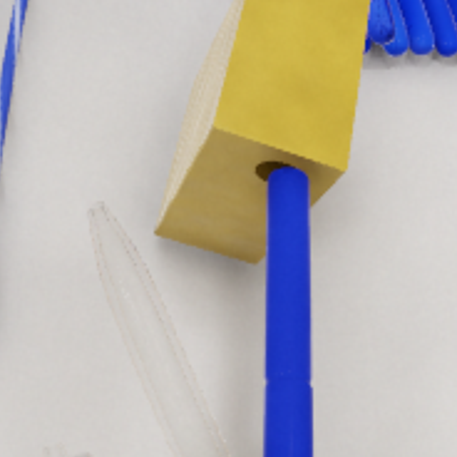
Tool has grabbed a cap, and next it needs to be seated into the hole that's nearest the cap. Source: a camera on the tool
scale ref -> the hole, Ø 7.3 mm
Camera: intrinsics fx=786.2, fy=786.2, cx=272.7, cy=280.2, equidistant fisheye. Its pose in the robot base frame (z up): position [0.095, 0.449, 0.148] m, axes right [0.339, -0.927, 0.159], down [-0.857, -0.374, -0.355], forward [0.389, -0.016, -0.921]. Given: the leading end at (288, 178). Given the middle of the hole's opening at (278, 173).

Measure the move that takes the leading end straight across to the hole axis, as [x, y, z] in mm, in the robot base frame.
[-0.3, 1.6, -0.2]

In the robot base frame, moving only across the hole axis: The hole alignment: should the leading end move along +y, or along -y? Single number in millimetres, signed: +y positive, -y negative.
2

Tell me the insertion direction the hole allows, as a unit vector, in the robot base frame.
[0.98, 0.18, 0.00]

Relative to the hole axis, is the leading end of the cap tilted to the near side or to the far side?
Far side

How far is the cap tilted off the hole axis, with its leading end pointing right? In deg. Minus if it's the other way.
-8

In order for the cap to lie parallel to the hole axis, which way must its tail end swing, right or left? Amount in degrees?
Left, 8°

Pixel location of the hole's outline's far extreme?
(276, 185)

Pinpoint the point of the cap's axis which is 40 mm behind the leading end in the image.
(288, 427)

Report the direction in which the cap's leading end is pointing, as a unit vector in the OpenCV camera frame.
[0.01, -0.88, 0.47]

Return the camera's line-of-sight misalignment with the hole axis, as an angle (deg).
60°

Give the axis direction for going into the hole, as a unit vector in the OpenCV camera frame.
[0.16, -0.91, 0.38]

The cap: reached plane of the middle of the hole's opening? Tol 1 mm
Yes

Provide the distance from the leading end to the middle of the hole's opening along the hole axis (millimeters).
1 mm

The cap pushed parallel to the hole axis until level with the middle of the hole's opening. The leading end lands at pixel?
(288, 175)
